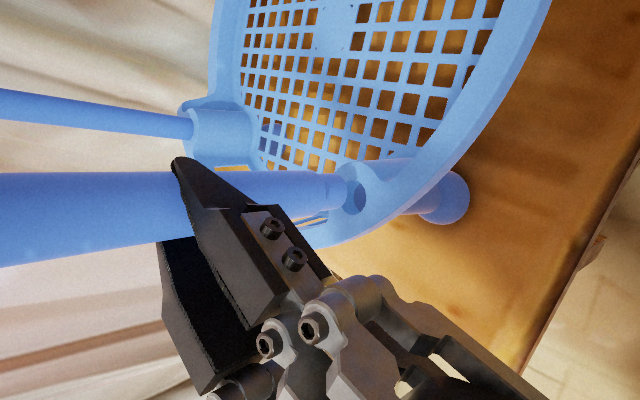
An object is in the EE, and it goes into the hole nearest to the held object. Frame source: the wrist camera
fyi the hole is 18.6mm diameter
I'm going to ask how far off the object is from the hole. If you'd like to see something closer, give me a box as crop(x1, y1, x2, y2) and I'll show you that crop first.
crop(170, 70, 410, 310)
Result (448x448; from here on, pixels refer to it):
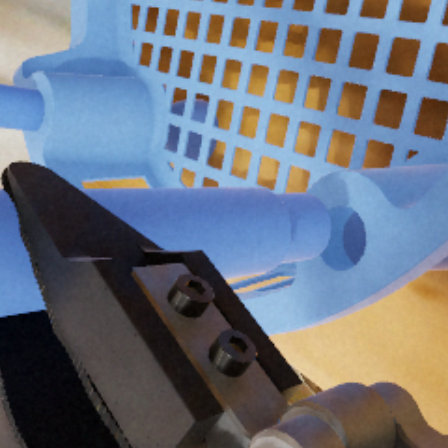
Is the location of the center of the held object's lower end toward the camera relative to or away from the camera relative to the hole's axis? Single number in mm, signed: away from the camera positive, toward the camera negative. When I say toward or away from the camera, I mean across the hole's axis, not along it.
-2
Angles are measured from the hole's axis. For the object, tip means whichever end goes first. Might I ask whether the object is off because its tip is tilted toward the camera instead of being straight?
No
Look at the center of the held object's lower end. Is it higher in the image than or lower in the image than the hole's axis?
higher
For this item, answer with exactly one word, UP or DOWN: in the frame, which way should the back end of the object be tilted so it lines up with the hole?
UP
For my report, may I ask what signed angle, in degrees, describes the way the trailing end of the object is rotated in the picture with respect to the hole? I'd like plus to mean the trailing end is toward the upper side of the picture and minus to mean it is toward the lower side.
-4°
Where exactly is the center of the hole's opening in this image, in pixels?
(340, 238)
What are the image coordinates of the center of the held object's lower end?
(305, 226)
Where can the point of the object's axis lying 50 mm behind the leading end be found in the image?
(165, 238)
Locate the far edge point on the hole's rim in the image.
(316, 237)
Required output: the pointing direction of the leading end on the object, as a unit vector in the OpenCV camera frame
[0.62, -0.07, 0.78]
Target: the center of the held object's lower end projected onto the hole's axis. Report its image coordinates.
(300, 238)
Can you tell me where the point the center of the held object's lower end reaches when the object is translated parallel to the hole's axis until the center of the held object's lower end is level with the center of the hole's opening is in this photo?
(345, 226)
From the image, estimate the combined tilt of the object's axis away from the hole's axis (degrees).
8°
